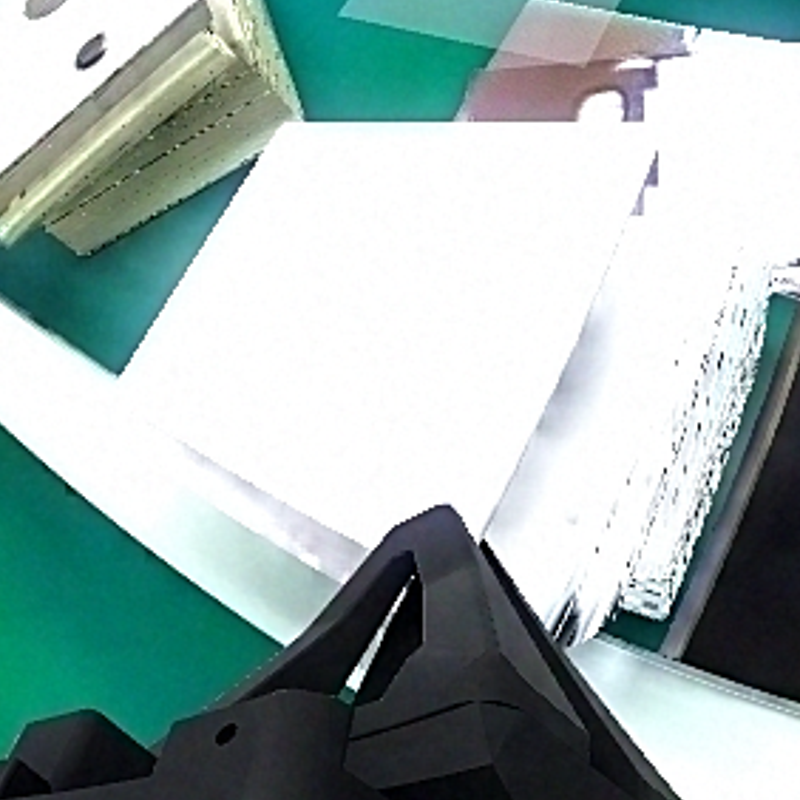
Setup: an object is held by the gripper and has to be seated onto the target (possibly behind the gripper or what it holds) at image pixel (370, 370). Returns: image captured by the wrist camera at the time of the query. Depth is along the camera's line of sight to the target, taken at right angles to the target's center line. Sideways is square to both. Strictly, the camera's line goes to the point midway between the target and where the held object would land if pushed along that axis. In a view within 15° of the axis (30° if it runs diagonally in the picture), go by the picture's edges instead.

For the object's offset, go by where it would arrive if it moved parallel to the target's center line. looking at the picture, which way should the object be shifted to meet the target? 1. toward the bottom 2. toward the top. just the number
1

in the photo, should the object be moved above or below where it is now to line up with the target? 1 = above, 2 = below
2

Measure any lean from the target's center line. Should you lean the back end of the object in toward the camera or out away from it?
toward

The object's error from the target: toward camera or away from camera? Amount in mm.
Away from camera, 6.7 mm.

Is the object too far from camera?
Yes

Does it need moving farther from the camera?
No.
